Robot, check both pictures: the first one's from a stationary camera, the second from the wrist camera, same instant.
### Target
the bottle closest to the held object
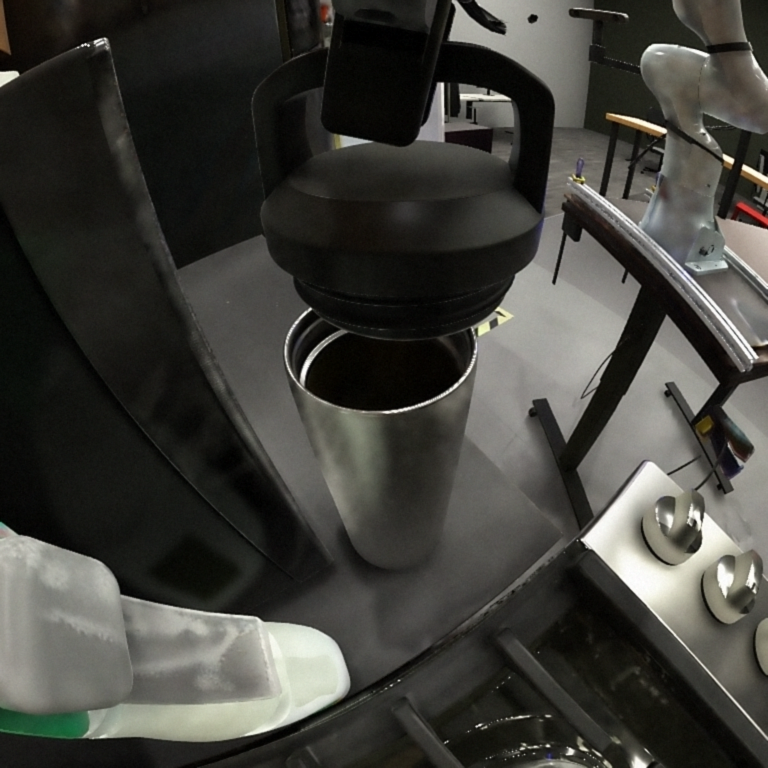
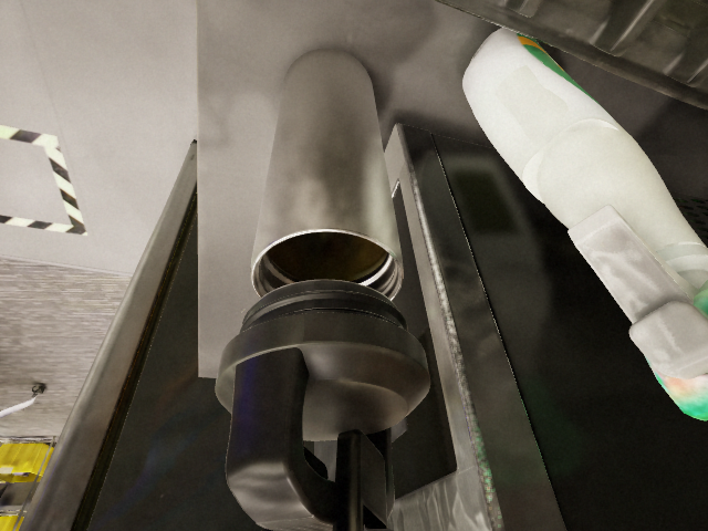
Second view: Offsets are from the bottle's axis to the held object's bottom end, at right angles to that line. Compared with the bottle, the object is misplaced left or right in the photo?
Left

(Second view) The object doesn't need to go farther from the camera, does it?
Yes, it does.

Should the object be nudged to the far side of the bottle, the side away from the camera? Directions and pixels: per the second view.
Yes
